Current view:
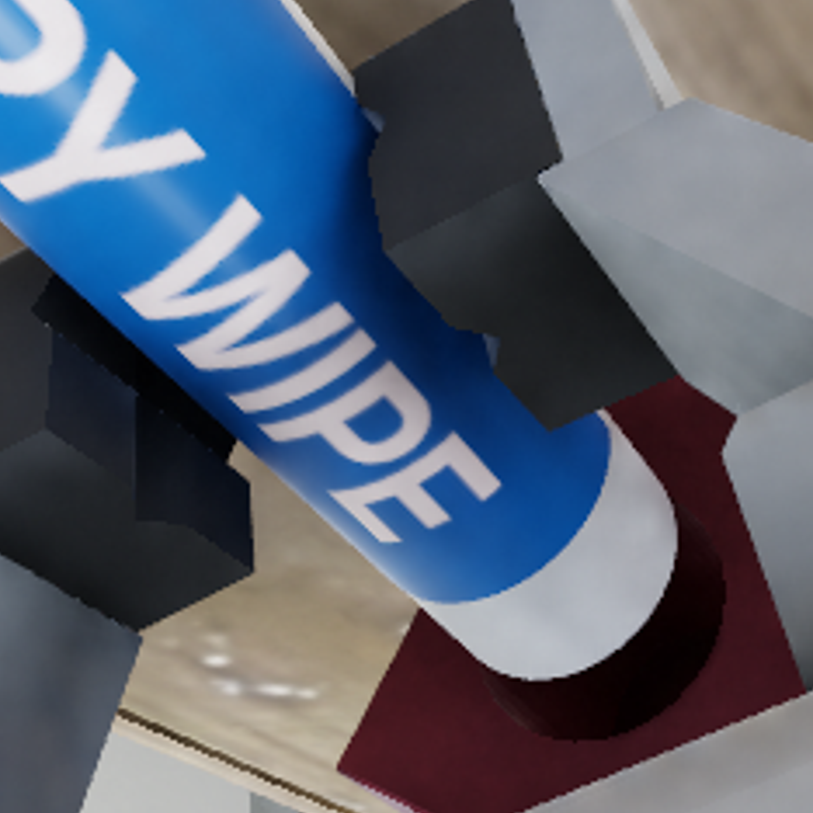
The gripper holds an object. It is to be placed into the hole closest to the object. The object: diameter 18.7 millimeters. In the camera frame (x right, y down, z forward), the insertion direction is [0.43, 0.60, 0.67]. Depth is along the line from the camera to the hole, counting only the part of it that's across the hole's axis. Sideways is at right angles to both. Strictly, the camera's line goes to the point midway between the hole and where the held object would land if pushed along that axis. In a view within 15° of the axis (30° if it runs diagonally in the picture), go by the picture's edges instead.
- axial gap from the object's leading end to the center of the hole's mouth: 6.6 mm
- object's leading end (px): (564, 563)
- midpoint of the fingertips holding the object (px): (285, 191)
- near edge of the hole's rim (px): (680, 697)
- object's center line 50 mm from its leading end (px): (133, 87)
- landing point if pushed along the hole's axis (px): (599, 601)
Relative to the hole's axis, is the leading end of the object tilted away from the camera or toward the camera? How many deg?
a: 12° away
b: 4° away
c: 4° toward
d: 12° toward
c
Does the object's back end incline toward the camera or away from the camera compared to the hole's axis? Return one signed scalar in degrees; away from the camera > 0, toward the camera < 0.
4
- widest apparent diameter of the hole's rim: 273 px
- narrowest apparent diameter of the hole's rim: 228 px
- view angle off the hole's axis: 34°
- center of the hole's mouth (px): (595, 606)
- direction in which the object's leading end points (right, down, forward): [0.46, 0.64, 0.61]
